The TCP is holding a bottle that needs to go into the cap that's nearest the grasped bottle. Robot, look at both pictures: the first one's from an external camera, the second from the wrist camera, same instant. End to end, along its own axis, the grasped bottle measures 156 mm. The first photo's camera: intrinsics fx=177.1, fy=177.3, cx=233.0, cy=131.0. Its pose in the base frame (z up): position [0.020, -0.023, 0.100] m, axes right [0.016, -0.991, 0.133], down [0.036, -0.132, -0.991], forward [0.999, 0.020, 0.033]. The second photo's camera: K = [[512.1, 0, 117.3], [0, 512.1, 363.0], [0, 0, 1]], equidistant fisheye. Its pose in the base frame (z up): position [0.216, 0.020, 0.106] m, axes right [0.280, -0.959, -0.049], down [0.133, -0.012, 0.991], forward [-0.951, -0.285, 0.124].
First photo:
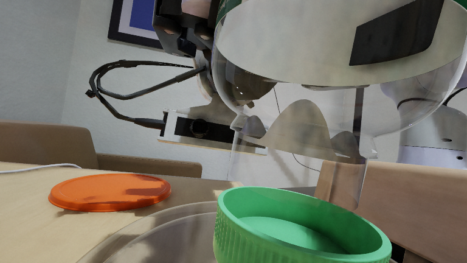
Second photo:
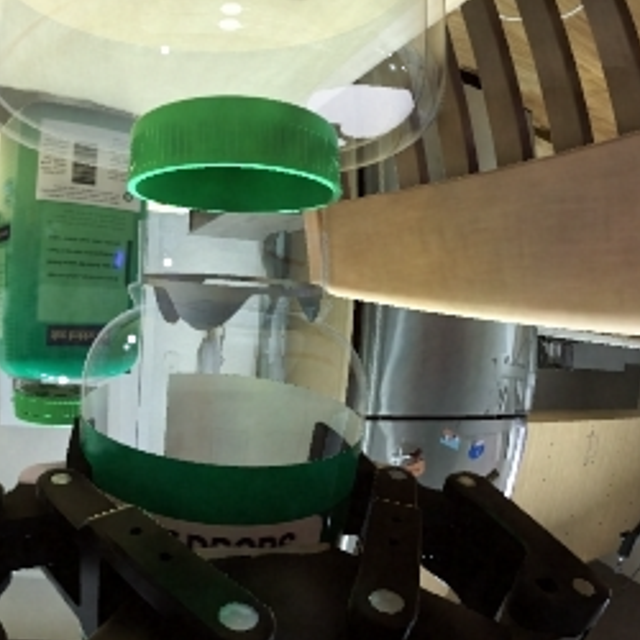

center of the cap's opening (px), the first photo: (291, 209)
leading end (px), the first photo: (286, 180)
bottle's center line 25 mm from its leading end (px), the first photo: (298, 122)
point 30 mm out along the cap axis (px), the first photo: (300, 134)
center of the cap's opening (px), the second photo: (234, 191)
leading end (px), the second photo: (234, 225)
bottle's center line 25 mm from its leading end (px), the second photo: (229, 317)
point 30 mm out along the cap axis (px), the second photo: (229, 298)
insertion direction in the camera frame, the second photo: [0.05, -0.99, -0.12]
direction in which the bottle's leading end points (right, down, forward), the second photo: [0.02, -0.97, -0.23]
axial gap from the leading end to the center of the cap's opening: 10.4 mm
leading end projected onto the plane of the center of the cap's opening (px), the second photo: (235, 187)
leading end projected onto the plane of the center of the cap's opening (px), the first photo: (283, 204)

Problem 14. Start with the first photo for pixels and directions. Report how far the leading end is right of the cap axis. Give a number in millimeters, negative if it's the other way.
-3.4

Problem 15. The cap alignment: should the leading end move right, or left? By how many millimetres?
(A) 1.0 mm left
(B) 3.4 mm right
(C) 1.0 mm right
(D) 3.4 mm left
B

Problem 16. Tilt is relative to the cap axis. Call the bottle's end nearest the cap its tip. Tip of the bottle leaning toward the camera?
No

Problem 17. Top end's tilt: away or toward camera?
toward

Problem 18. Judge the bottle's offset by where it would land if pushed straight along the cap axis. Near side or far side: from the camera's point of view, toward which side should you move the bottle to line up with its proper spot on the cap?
Near side

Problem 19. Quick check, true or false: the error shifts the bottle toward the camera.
False

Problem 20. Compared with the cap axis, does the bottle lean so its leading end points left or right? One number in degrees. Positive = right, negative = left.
-4.6

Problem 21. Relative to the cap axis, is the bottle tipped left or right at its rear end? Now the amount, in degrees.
4.6 degrees right
